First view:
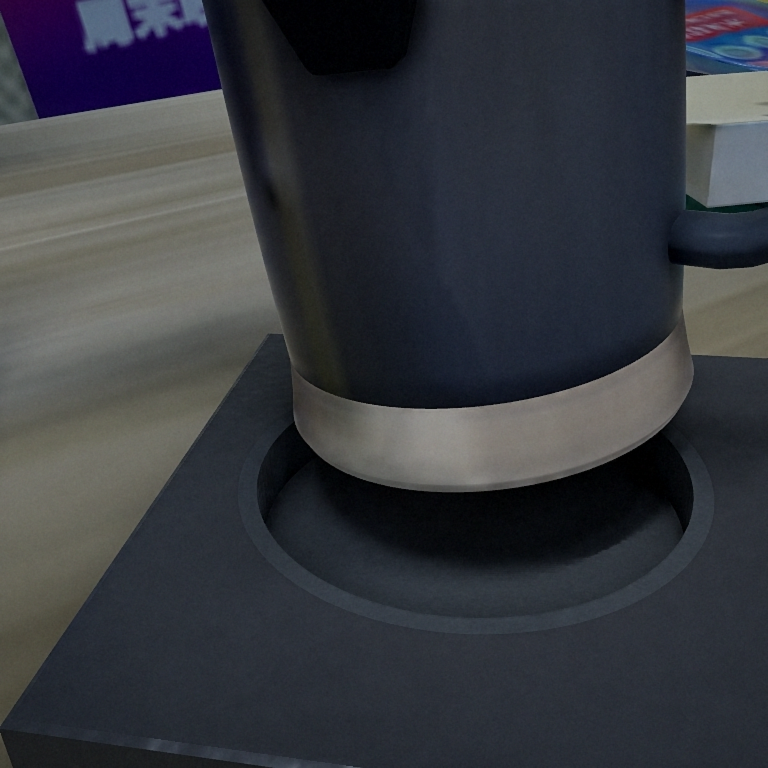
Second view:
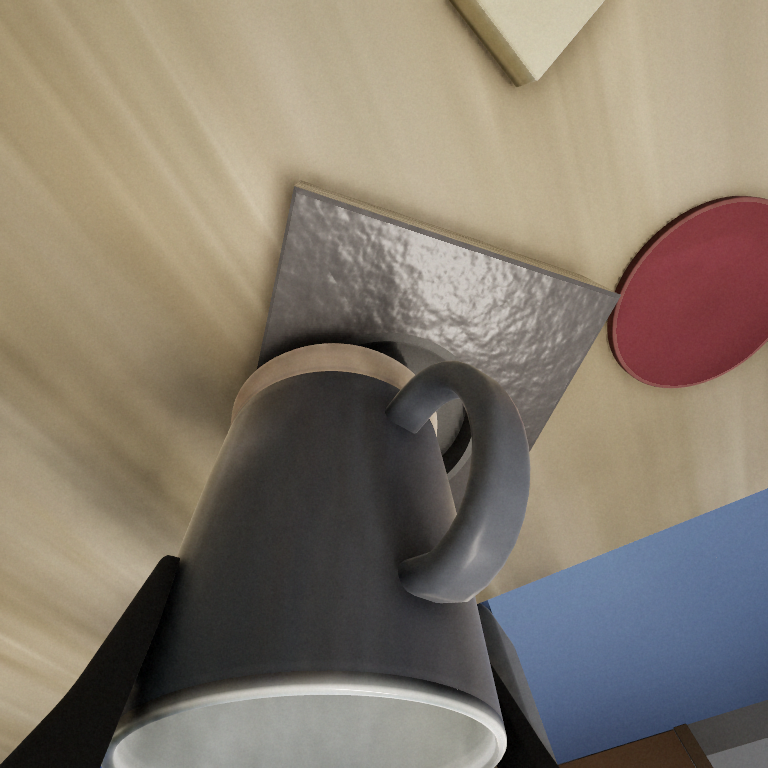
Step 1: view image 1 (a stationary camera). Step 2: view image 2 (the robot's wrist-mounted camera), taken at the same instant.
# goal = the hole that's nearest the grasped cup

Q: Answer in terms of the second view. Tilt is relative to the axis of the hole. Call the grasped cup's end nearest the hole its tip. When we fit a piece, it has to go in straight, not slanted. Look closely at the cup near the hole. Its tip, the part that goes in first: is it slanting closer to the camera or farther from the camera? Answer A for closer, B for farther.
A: A
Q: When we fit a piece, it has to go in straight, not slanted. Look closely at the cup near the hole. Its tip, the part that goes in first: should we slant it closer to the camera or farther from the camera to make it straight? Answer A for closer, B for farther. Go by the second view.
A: B
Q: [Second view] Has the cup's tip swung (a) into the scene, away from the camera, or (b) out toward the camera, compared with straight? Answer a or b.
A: b
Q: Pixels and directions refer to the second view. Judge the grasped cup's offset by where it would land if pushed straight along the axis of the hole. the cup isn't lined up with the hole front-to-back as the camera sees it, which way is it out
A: forward, toward the camera
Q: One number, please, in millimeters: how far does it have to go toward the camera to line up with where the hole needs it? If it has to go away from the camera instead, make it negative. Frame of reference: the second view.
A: -8.6 mm
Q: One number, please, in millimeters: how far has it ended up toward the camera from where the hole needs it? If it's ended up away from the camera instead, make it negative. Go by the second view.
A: +8.6 mm
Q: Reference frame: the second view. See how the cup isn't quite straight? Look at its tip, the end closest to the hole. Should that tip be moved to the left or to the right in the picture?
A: Left
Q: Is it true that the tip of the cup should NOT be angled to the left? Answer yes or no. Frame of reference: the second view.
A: no
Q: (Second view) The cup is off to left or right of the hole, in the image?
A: Left
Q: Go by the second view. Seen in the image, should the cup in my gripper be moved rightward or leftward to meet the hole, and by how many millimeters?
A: Rightward, 18.5 mm
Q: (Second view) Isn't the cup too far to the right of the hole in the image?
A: No
